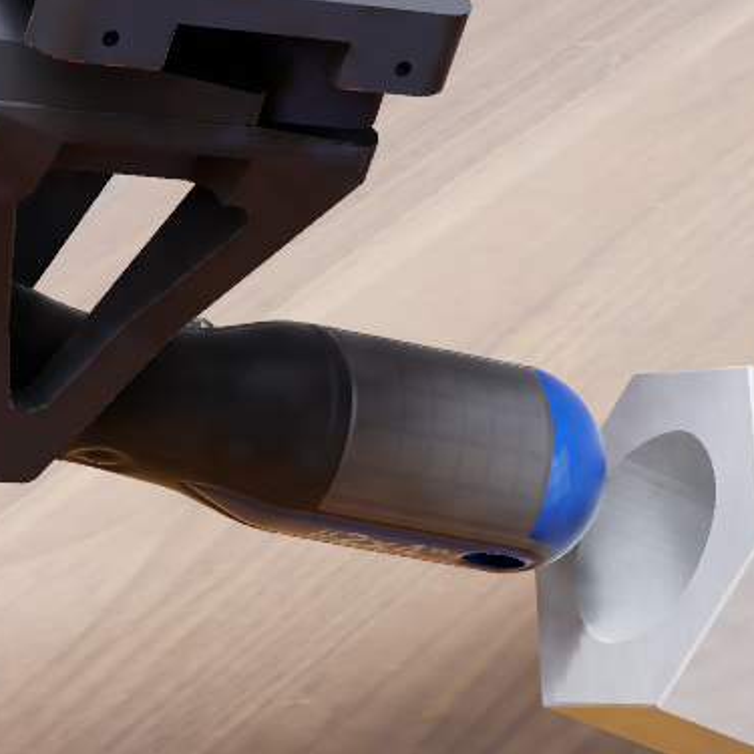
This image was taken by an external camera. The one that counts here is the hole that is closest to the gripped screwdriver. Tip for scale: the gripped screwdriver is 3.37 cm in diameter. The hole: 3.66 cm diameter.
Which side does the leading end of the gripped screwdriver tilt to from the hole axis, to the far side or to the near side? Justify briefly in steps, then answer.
If it were straight, the gripped screwdriver would be seen about 59° from end-on
It's seen about 61° from end-on
Its back end leans 61 - 59 = 2° to the far side, so its leading end points to the near side
Answer: near side

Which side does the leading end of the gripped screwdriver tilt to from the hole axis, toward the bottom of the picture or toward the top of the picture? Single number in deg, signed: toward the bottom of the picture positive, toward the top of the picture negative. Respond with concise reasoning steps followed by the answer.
Leading end at (588, 484)
50 mm back along its center line: (313, 431)
If it were straight, that would be at (336, 378)
The difference has a component of 57.8 px toward the bottom of the picture
At about 6.39 px/mm, that's 57.8 / 6.39 = 9.0 mm
Its back end leans asin(9.0 / 50) = 10° that way, so its leading end points toward the top of the picture
Answer: -10

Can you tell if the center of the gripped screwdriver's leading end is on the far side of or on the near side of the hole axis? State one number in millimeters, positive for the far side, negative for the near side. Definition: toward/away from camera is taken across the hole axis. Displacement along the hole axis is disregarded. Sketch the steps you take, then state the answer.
Leading end at (588, 484), hole at (643, 536)
Gap along the axis ≈ 10.8 mm
Pushed straight in, it lands at (640, 506)
Its miss has a component of 14.5 px to the far side
Scale that way ≈ 3.27 px/mm
Offset = 14.5 / 3.27 = 4.4 mm
Answer: 4.4
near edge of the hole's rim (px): (700, 560)
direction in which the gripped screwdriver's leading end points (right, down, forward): [0.86, 0.17, 0.48]
